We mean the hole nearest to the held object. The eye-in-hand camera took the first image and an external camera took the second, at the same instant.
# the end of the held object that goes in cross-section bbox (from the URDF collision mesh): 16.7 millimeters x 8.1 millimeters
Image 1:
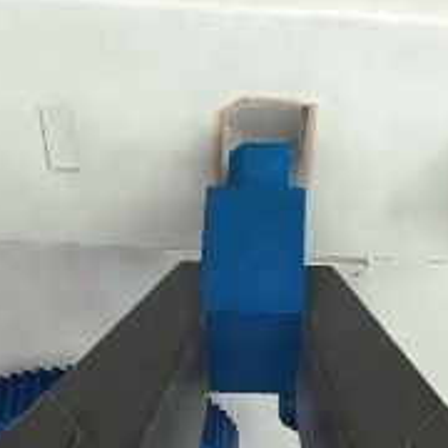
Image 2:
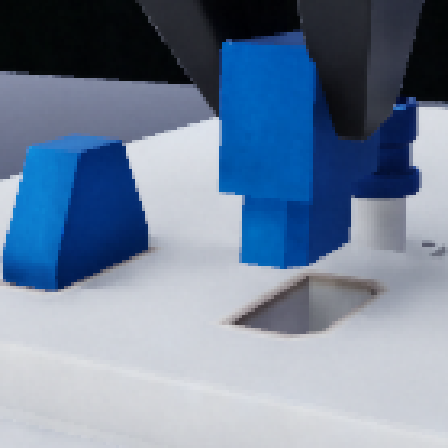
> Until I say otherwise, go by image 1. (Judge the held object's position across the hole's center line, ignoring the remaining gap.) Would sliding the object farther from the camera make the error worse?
No
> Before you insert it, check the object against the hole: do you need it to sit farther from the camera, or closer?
Farther
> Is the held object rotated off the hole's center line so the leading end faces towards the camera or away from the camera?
Towards
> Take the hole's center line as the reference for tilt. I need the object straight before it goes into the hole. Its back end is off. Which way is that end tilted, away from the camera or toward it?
Away from the camera.
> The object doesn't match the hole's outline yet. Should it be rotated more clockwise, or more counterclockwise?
It should be rotated more clockwise.
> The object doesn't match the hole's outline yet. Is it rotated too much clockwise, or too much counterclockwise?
It's rotated too much counterclockwise.
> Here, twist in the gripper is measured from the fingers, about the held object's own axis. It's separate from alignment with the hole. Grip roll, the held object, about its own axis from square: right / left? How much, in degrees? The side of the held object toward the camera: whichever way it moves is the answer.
1° left
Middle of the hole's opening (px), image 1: (262, 153)
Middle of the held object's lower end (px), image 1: (260, 181)
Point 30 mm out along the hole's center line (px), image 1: (257, 339)
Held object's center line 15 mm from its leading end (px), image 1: (256, 278)
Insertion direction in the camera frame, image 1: [0.01, -0.82, 0.57]
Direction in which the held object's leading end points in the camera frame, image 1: [0.03, -0.85, 0.53]
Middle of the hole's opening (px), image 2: (310, 303)
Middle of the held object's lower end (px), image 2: (300, 250)
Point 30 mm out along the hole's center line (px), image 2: (309, 63)
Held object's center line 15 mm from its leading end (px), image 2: (303, 127)
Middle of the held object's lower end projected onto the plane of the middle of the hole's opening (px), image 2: (301, 310)
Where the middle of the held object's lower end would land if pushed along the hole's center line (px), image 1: (261, 139)
